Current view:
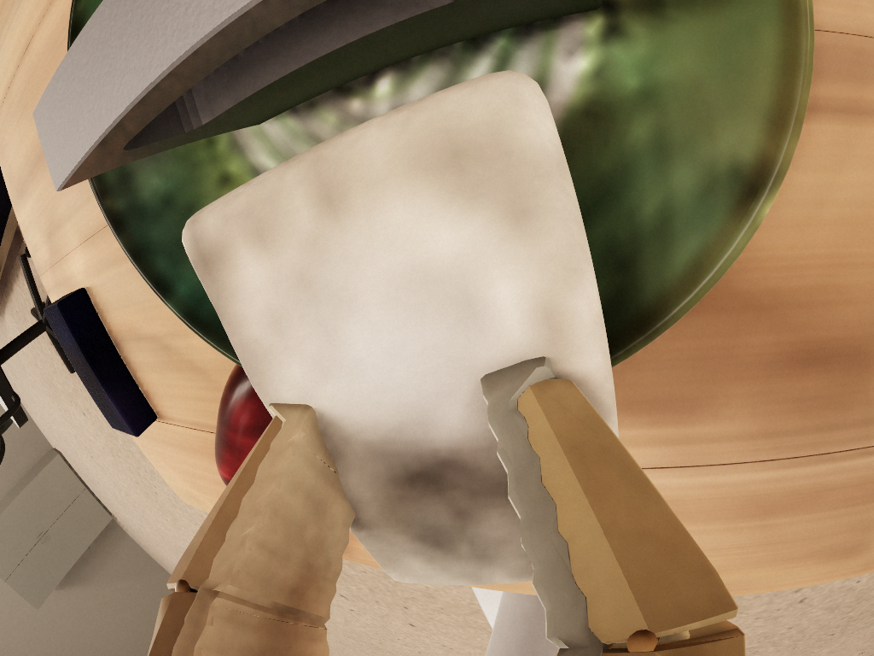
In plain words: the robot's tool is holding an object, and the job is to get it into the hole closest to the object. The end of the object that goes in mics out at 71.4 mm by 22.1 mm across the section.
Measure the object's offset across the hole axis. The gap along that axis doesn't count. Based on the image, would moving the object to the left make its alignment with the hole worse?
No
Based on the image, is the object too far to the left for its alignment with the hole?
No
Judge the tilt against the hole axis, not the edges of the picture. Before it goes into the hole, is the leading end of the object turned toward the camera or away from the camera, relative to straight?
away
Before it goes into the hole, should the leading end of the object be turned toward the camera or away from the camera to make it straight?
toward
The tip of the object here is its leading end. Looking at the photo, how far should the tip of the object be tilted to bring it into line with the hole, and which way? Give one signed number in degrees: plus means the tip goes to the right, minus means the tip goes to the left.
2°
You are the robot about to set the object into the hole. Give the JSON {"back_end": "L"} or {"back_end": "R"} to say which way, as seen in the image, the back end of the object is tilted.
{"back_end": "R"}
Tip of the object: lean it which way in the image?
Right
